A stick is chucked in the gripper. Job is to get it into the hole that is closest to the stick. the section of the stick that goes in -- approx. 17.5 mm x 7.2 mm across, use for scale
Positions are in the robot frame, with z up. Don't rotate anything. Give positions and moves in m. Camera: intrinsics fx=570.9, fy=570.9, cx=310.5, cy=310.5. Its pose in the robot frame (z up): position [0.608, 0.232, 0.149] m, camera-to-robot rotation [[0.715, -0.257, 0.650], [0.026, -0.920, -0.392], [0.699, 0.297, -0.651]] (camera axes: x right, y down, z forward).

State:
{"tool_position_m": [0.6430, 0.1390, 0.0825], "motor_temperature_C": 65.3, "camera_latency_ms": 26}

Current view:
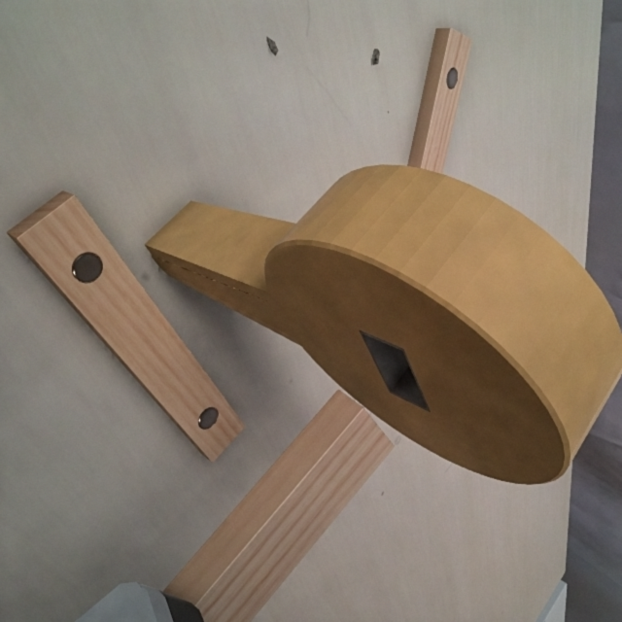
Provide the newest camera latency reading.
26 ms
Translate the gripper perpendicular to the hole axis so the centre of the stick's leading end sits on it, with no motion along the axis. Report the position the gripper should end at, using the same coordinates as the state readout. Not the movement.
[0.6414, 0.1415, 0.0832]
